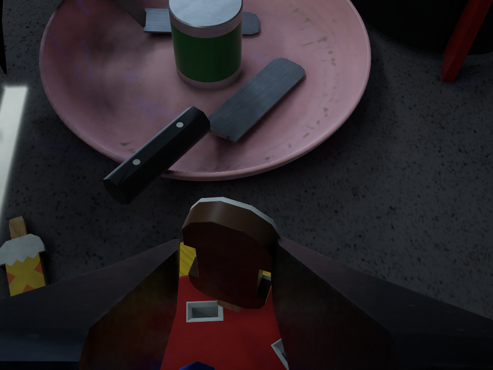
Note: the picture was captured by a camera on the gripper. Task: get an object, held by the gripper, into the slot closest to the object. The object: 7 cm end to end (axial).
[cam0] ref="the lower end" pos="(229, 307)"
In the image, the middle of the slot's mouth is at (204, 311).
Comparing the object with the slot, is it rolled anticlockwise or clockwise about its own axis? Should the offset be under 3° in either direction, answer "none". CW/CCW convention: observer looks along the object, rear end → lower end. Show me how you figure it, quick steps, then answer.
Across its lower end, its midline runs from (219, 304) to (240, 311)
Matched to the slot, that would run from (219, 308) to (240, 307)
So it's rolled about 21° clockwise
Answer: clockwise

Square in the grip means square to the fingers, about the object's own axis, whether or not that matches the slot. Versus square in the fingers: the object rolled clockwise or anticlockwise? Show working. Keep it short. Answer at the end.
Across its lower end, its midline runs from (219, 304) to (240, 311)
Square in the fingers, that would run from (219, 307) to (240, 307)
So it's rolled about 19° clockwise
Answer: clockwise

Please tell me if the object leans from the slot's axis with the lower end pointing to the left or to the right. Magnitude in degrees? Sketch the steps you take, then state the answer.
Lower end at (229, 307)
50 mm back along its center line: (231, 248)
If it were straight, that would be at (229, 249)
The difference has a component of 1.7 px to the right
At about 3.53 px/mm, that's 1.7 / 3.53 = 0.5 mm
Its rear end leans asin(0.5 / 50) = 1° that way, so its lower end points to the left
Answer: 1° left

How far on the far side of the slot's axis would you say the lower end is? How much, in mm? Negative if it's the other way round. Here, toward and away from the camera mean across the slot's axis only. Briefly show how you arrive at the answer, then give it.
Lower end at (229, 307), slot at (204, 311)
Gap along the axis ≈ 9.2 mm
Pushed straight in, it lands at (229, 315)
Its miss has a component of 6.6 px nearer to the camera
Scale that way ≈ 2.57 px/mm
Offset = 6.6 / 2.57 = 2.6 mm
Answer: -2.6

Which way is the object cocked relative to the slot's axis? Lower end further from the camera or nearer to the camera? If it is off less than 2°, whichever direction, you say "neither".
neither
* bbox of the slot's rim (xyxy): [189, 303, 220, 319]
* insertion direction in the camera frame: [-0.03, 0.53, 0.85]
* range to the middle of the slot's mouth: 20.3 cm
